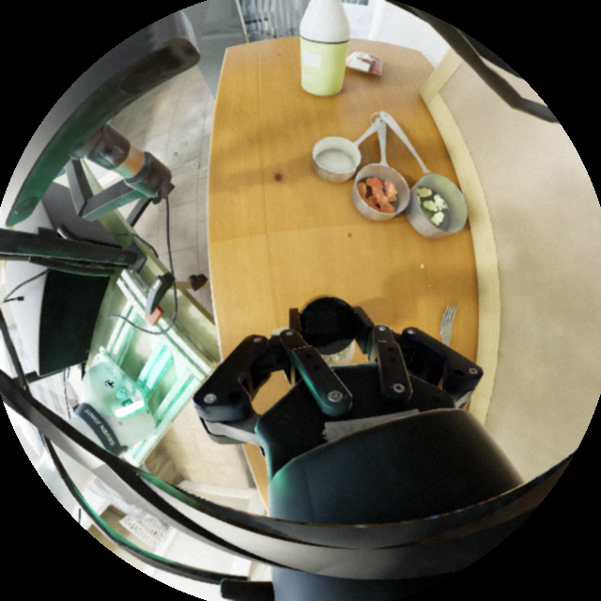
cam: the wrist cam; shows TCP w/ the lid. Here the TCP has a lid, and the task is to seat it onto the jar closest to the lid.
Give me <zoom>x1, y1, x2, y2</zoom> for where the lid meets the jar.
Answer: <zoom>240, 220, 400, 380</zoom>
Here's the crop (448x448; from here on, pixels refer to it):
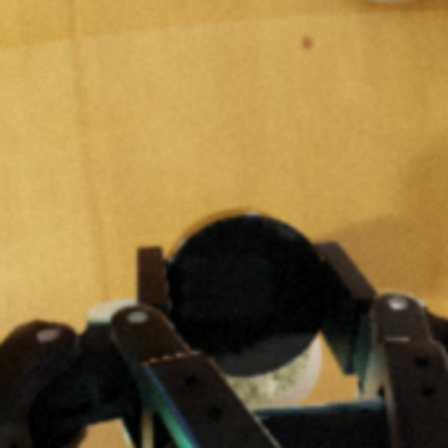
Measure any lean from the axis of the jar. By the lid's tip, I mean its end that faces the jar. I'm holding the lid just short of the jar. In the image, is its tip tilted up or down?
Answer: Up
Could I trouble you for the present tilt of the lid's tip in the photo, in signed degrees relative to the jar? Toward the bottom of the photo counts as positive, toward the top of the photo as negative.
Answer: -8°
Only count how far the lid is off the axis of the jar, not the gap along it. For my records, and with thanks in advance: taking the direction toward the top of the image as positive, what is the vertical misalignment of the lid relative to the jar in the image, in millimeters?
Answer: +24 mm
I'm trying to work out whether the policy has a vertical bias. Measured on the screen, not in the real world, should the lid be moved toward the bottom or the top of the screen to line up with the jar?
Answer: Bottom
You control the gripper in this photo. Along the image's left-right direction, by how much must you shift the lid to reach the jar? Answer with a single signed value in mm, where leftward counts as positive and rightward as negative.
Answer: -6 mm
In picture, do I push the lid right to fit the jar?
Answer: Yes
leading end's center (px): [240, 287]
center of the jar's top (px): [252, 351]
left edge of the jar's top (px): [194, 351]
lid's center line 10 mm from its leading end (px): [245, 297]
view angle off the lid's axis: 18 deg
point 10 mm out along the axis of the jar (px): [256, 359]
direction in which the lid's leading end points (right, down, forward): [-0.03, -0.18, 0.98]
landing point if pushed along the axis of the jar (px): [234, 277]
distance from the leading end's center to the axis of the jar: 24 mm
